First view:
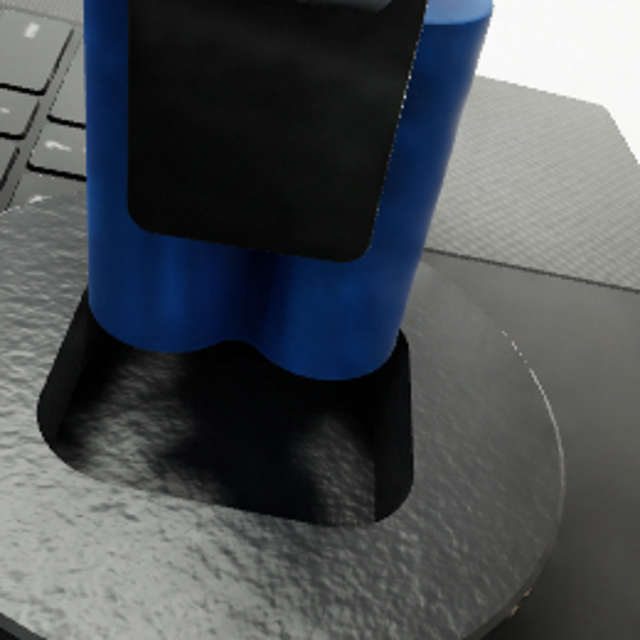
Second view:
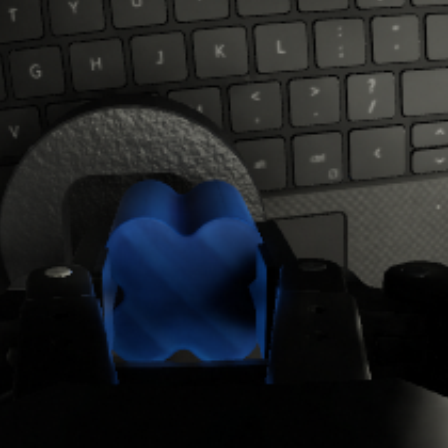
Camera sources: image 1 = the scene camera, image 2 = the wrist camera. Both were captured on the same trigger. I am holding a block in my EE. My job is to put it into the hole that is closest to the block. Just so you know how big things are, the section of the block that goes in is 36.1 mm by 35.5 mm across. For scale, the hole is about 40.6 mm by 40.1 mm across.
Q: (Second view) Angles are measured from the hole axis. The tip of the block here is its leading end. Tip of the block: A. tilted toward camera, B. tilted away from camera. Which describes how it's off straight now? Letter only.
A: B

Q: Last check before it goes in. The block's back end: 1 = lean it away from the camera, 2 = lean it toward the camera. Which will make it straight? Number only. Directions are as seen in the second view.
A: 1
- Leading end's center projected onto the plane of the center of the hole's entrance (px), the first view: (249, 295)
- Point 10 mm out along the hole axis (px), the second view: (130, 254)
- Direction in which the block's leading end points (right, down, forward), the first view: [-0.17, 0.73, 0.66]
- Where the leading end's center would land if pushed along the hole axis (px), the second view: (181, 236)

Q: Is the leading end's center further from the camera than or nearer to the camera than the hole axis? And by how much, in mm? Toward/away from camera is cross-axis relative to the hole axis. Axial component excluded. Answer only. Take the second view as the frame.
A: 1 mm nearer
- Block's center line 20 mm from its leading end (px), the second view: (183, 263)
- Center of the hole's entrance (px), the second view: (131, 241)
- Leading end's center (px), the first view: (255, 271)
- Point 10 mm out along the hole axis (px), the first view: (260, 305)

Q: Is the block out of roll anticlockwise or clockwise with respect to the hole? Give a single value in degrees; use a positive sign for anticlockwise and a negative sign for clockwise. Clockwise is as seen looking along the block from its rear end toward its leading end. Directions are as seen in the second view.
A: -1
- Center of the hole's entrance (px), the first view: (243, 371)
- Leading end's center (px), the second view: (181, 241)

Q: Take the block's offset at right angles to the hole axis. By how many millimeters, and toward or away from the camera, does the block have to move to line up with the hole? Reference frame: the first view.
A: 14 mm toward the camera.

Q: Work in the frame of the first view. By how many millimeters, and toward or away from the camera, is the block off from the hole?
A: 14 mm away from the camera.
